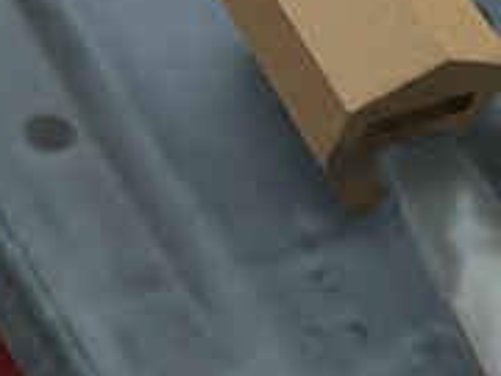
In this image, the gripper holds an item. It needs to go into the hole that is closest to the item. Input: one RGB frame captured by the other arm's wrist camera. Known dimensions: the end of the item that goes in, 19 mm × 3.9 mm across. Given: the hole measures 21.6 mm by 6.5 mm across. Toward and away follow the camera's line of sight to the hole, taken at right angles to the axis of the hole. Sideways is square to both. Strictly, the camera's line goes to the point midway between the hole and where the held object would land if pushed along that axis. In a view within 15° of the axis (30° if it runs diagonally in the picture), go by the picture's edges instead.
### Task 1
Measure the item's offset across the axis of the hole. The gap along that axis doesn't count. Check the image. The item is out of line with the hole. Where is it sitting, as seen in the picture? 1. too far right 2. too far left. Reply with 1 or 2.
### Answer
2

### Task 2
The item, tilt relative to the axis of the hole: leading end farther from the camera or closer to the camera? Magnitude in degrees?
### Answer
10 degrees closer

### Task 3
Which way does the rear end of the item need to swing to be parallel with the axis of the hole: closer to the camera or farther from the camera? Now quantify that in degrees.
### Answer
10 degrees closer

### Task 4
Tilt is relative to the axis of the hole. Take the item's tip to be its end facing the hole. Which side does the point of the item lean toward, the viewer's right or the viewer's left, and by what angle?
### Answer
The viewer's right, 4°

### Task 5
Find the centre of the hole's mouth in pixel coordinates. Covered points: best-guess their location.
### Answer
[417, 116]

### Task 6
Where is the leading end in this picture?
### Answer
[412, 139]

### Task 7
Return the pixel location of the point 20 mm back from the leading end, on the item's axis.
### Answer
[467, 240]

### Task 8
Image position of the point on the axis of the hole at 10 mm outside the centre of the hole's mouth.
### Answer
[446, 161]

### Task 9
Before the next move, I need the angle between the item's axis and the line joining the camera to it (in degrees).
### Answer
78

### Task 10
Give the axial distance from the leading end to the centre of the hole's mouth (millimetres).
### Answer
3.8

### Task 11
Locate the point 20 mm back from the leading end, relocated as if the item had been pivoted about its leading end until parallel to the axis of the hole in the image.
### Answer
[472, 232]

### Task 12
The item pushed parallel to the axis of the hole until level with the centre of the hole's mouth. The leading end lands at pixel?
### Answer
[401, 122]
